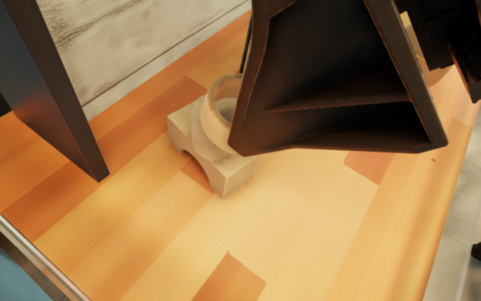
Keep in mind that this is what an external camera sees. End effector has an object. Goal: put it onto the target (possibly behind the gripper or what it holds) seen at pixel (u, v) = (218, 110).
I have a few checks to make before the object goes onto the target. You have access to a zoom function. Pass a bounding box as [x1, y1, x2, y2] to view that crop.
[150, 80, 310, 240]
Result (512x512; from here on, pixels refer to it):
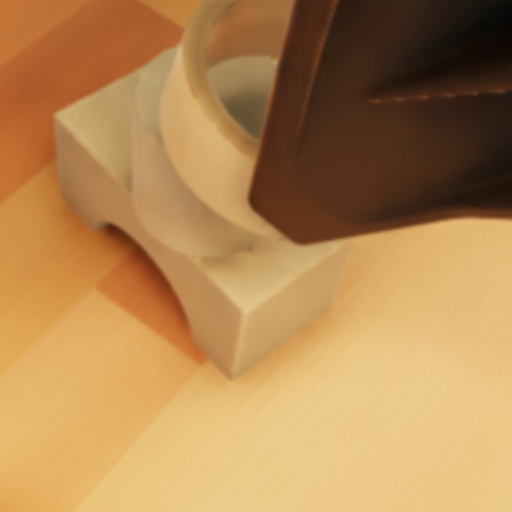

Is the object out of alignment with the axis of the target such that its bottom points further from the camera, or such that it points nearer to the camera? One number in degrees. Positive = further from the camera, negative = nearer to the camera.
1

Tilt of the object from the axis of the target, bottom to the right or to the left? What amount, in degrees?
left, 11 degrees

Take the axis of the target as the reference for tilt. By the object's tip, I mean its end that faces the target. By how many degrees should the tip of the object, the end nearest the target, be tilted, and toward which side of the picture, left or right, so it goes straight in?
11° to the right

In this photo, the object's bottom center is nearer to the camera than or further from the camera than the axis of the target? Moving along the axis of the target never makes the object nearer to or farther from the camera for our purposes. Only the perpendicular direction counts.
nearer

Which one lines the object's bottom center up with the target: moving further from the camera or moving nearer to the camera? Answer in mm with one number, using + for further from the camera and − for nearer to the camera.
12
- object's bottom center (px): (282, 136)
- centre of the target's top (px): (217, 98)
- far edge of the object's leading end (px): (294, 46)
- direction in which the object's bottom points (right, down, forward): [-0.32, 0.52, 0.79]
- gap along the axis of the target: 7 mm
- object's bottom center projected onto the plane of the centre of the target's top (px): (277, 163)
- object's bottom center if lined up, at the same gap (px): (220, 69)
